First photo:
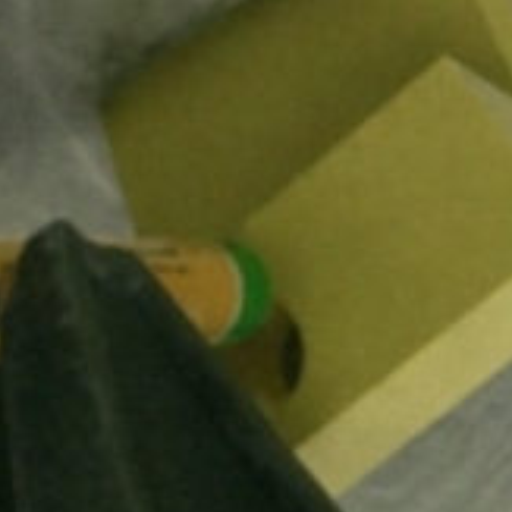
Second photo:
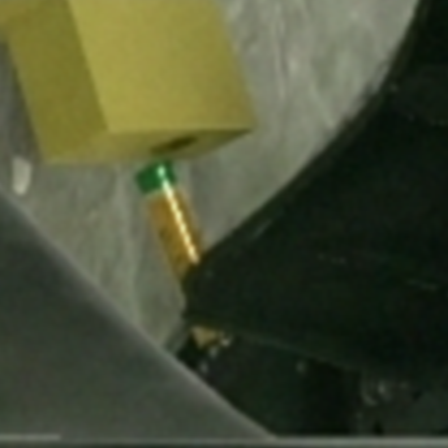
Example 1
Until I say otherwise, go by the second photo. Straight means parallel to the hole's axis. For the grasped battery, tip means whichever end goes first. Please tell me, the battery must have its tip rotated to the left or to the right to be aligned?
To the right.
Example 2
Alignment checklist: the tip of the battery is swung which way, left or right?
left
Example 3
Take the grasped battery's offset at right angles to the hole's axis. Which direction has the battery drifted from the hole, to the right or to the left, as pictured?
It has drifted to the left.
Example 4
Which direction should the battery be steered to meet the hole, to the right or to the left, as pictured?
It should be steered to the right.
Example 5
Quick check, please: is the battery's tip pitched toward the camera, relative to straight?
Yes
